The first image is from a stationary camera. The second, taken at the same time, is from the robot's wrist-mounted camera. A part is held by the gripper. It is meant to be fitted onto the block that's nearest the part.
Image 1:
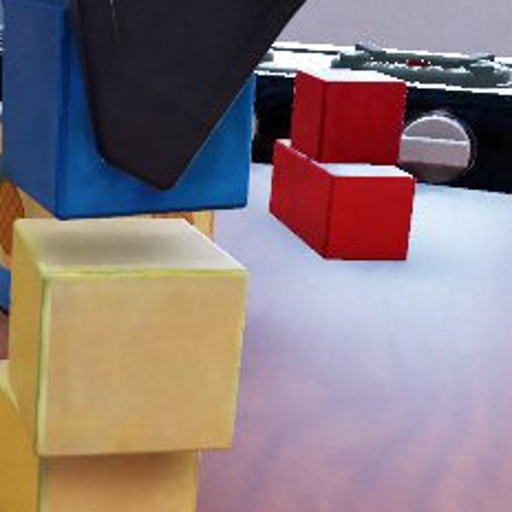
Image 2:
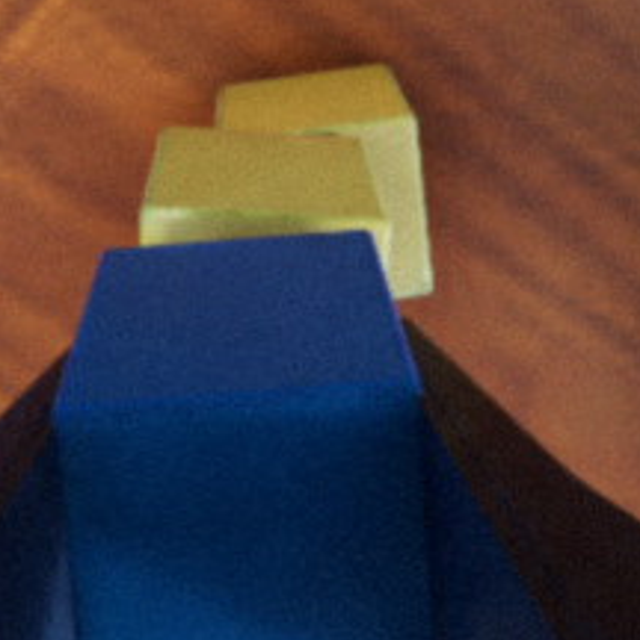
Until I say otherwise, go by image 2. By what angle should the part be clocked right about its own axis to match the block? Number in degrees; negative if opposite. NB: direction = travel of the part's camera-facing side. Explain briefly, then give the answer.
Across its leading end, its midline runs from [112, 373] to [378, 352]
Matched to the block, that would run from [112, 360] to [377, 365]
So it's rolled about 6° left
Answer: +6
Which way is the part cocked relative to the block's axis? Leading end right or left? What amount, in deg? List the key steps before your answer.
Leading end at [245, 362]
20 mm back along its center line: [247, 486]
If it were straight, that would be at [247, 489]
The difference has a component of 0.8 px right
At about 11.33 px/mm, that's 0.8 / 11.33 = 0.1 mm
Its rear end leans asin(0.1 / 20) = 0° that way
Answer: 0°
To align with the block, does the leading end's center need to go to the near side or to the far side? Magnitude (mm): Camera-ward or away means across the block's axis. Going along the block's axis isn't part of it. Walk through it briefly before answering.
Image 2: leading end at [245, 362], block at [261, 334]
Image 1: leading end at [117, 191], block at [120, 242]
Let g be the gap along the axis, d the offset away from image 2's camera, and s the offset to the right in image 2
s ≈ -1.8 mm
In image 2 it looks 2.9 mm out along the axis: 0.51 g + 0.86 d + 0.01 s = 2.9
In image 1 it looks 7.7 mm out along the axis: 0.96 g + 0.1 d + 0.27 s = 7.7
Solving: g = 8.7 mm, d = -1.8 mm
Answer: far side, 1.8 mm
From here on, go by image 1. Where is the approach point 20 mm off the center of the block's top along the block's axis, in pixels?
[128, 117]
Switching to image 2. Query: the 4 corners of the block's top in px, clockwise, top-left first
[138, 208], [393, 215], [375, 452], [134, 448]
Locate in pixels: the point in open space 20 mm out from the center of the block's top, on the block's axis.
[265, 443]
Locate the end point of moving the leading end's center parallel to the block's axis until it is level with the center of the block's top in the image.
[245, 320]
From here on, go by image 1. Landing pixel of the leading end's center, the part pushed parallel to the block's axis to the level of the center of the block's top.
[113, 245]
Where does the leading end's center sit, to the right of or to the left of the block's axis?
left
